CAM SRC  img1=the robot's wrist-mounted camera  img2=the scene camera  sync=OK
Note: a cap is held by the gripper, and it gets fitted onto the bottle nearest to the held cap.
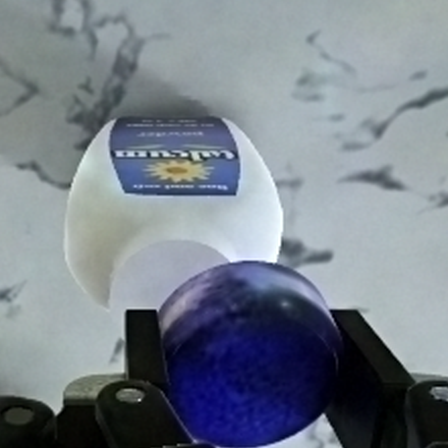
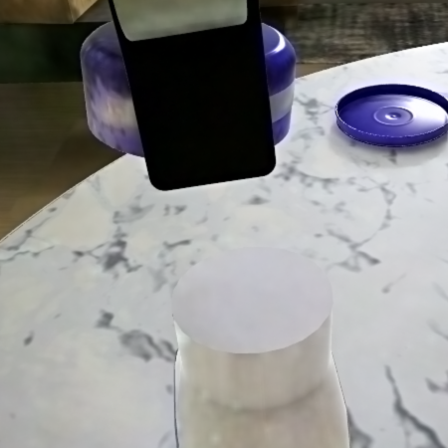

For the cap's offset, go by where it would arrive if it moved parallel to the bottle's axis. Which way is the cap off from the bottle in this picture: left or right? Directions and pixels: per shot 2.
left
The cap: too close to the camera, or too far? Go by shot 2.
Too far
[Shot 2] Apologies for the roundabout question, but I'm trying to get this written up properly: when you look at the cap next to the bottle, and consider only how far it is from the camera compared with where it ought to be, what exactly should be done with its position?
Move it closer to the camera
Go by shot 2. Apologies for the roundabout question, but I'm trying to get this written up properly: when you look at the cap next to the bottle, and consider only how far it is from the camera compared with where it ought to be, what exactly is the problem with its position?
It's too far from the camera
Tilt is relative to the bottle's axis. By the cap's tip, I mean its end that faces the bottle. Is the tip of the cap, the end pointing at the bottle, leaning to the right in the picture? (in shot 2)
No
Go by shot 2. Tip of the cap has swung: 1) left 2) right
1
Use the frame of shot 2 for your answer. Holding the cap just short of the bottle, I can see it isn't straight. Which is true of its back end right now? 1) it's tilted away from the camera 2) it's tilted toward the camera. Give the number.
1
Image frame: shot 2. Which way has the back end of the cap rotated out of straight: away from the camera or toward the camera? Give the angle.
Away from the camera, 4°
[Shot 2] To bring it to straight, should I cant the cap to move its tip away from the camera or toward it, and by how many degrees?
Tip away from the camera, 4°
